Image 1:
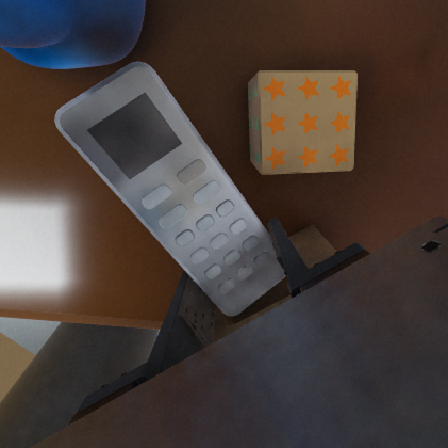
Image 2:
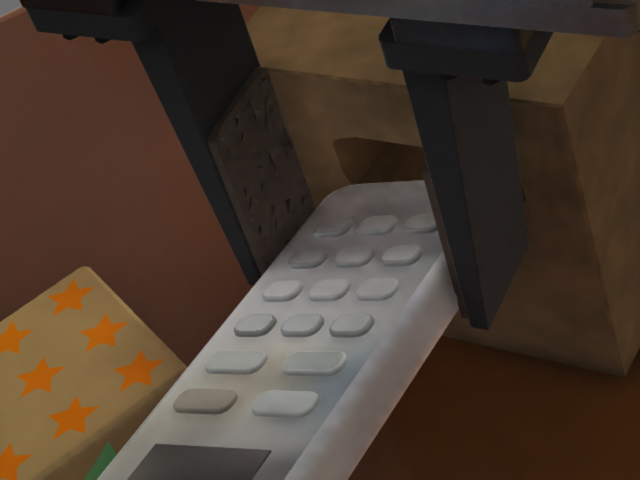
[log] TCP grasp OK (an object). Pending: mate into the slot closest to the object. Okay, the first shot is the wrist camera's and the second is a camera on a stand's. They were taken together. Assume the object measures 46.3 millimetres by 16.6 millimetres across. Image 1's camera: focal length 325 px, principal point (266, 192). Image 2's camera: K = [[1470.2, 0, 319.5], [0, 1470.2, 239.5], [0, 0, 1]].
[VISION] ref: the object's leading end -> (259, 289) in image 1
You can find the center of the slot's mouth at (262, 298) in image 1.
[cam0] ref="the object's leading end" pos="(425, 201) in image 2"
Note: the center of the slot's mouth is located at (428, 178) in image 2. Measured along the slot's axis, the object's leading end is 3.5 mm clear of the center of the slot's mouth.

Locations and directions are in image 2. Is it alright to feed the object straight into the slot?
Not yet. Swing the object's rear end 13° farther from the camera, pivoting on its leading end. Roll it 9° clockwise, as seen from its rear end. Shift the object 2 mm left and 4 mm closer to the camera. Then slide it straight in.
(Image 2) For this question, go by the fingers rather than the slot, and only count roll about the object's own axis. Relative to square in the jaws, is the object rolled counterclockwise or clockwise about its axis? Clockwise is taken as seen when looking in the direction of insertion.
counterclockwise
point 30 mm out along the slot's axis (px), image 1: (239, 256)
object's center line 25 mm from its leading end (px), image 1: (237, 261)
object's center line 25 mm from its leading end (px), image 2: (381, 261)
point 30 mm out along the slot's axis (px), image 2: (369, 268)
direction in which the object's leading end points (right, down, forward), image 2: [0.44, -0.56, 0.70]
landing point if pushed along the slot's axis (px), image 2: (431, 191)
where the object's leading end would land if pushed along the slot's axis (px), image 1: (261, 294)
